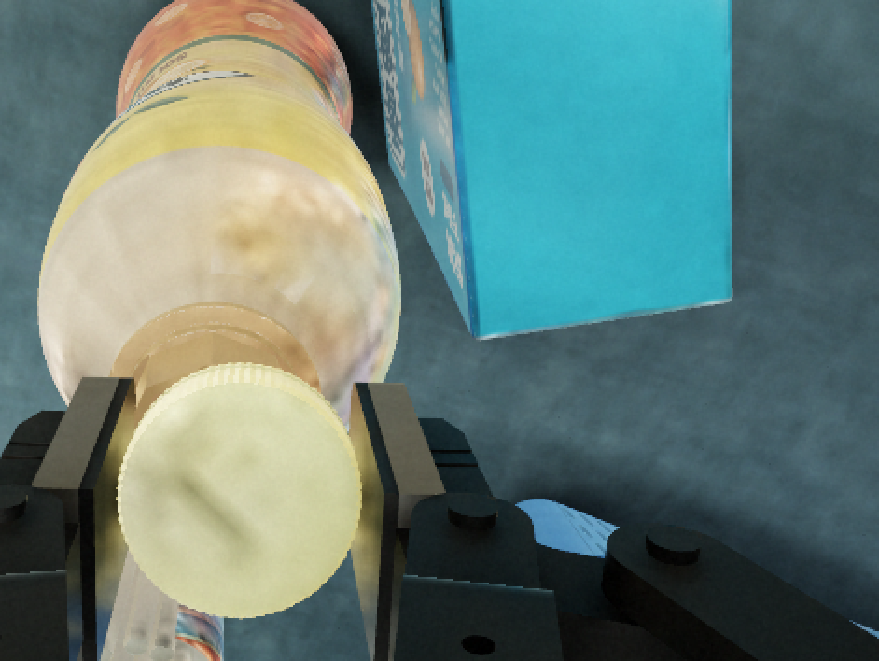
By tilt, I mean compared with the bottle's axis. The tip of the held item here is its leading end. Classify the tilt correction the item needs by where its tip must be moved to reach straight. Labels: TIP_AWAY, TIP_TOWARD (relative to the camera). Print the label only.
TIP_TOWARD
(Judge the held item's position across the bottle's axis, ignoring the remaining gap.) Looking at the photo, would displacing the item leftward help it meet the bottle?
Yes
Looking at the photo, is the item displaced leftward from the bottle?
No
